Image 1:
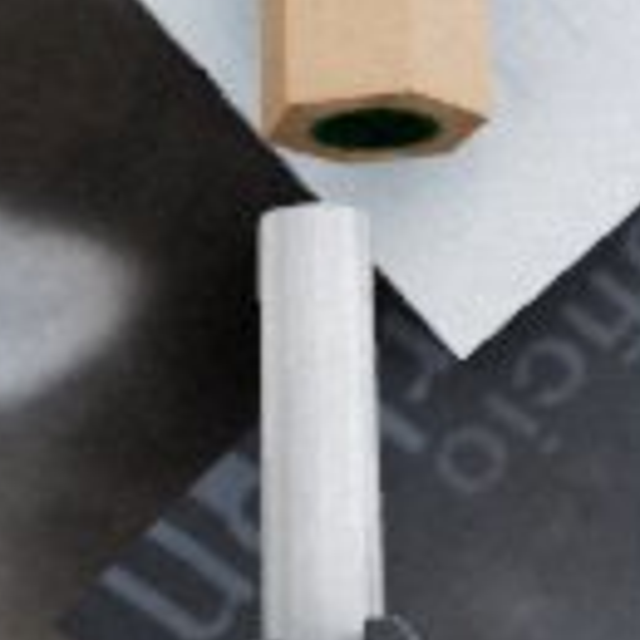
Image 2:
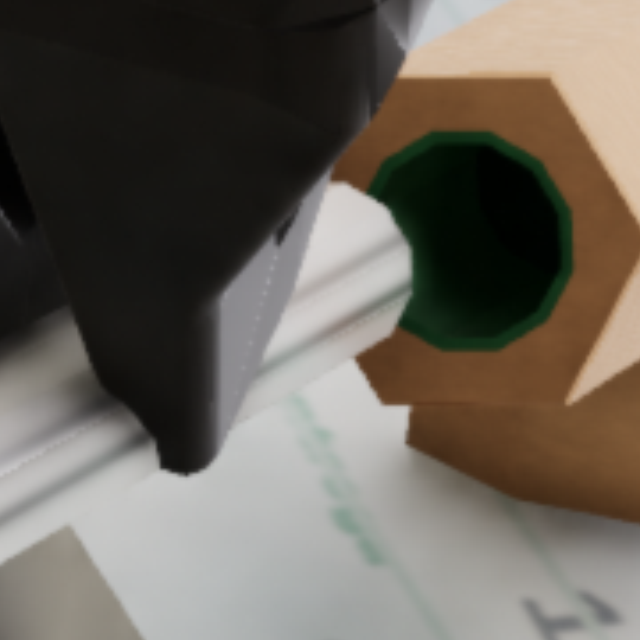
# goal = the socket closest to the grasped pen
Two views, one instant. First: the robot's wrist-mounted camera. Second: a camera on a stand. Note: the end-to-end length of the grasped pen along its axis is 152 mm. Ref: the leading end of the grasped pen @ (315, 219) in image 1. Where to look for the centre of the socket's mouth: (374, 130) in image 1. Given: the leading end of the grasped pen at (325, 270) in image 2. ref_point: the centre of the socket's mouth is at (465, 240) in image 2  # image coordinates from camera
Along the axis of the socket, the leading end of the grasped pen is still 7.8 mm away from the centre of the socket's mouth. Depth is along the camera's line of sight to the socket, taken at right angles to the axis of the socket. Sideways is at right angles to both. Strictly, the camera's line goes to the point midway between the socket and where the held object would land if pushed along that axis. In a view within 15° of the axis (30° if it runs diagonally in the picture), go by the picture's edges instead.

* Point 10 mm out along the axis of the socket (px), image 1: (378, 236)
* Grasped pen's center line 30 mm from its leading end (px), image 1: (322, 557)
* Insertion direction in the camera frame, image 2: [0.20, -0.18, 0.96]
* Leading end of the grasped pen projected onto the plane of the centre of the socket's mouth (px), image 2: (362, 249)
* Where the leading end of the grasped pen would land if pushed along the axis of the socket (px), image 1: (313, 139)
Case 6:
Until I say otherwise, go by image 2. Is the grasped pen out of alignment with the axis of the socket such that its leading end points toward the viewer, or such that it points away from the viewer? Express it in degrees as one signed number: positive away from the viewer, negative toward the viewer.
0.3
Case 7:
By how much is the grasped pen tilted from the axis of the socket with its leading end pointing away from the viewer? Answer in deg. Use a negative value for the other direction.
0.3
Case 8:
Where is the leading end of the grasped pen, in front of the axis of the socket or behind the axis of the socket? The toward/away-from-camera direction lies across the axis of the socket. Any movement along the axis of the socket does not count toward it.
Behind
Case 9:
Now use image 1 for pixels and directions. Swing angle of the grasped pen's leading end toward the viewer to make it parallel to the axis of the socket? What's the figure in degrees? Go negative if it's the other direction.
0.3
